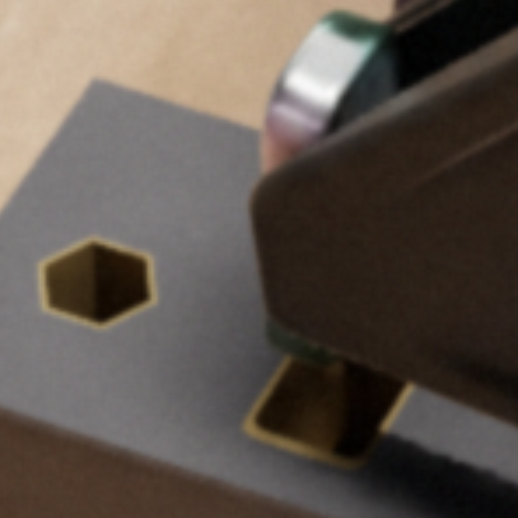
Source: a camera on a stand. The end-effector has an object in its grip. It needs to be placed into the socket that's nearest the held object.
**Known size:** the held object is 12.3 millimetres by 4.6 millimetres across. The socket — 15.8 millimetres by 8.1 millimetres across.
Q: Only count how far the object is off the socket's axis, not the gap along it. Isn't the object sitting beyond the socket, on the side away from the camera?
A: Yes
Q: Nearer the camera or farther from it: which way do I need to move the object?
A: Nearer the camera.
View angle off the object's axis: 44.0°
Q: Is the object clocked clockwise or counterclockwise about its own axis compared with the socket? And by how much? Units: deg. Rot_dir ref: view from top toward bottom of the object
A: Clockwise, 2.2°
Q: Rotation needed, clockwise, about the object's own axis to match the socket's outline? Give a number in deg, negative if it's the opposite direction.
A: -2.2
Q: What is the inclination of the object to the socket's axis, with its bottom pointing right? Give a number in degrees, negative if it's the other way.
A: 0.5
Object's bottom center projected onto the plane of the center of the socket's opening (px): [333, 340]
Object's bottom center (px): [333, 324]
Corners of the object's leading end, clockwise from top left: [337, 264], [398, 286], [328, 386], [267, 364]
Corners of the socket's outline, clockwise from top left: [346, 273], [454, 309], [358, 462], [248, 425]
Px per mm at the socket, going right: 14.8
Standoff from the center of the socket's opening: 1.5 mm
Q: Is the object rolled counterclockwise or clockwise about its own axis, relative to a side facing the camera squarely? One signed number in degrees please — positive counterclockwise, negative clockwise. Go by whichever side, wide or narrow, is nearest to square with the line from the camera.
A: -27.2
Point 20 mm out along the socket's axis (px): [353, 154]
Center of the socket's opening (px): [352, 367]
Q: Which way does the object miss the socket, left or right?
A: left
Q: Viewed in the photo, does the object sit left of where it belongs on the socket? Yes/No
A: Yes
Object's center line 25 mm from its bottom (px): [330, 57]
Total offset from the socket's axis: 2.8 mm
